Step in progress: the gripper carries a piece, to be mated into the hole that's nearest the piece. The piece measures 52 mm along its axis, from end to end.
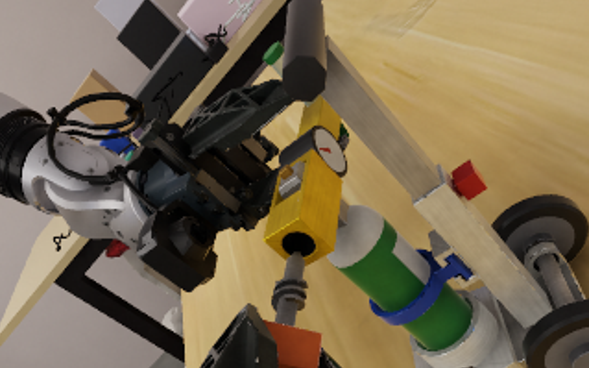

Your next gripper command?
It's lined up and straight, so push it straight in.
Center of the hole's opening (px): (298, 245)
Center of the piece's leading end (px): (297, 253)
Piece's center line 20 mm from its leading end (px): (289, 294)
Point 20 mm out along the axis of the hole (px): (291, 285)
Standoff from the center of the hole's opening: 2.3 mm
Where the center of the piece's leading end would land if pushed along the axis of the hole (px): (298, 249)
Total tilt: 1 degree
